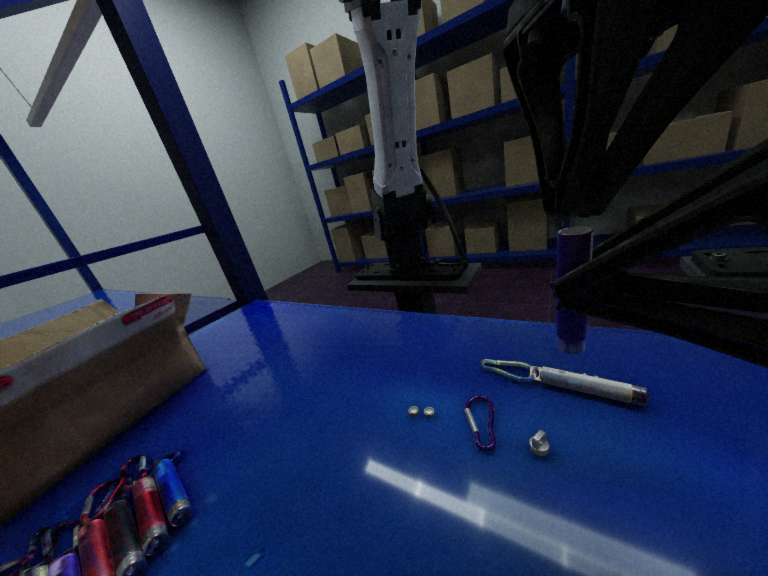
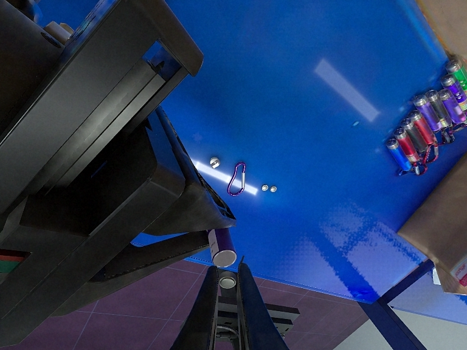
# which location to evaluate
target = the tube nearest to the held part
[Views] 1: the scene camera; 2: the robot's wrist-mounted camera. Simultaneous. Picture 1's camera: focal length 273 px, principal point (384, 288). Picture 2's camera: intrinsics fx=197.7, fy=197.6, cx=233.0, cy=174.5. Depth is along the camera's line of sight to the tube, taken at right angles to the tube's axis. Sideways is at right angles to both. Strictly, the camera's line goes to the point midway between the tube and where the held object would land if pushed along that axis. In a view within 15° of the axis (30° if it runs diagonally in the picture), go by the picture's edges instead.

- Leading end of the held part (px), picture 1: (565, 215)
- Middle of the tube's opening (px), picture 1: (574, 230)
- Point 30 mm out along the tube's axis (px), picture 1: (578, 155)
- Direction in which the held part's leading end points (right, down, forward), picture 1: [0.01, 0.90, 0.44]
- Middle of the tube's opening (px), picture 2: (224, 258)
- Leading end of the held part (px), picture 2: (227, 277)
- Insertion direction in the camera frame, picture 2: [-0.22, -0.44, 0.87]
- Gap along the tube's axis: 5.9 mm
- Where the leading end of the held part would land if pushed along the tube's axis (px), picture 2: (225, 267)
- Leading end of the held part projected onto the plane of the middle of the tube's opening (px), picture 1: (565, 228)
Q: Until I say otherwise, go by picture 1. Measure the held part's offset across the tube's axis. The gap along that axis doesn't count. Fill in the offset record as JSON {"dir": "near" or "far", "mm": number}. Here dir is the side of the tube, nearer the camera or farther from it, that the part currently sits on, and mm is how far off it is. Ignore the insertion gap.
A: {"dir": "far", "mm": 5.2}
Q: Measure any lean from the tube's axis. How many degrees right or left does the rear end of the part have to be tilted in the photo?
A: 12° left.
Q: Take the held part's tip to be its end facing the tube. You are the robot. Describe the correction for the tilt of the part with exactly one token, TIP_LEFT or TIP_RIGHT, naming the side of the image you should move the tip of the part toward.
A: TIP_RIGHT
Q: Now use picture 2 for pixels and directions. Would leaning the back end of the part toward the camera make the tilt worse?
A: Yes
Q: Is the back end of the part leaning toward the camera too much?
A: Yes
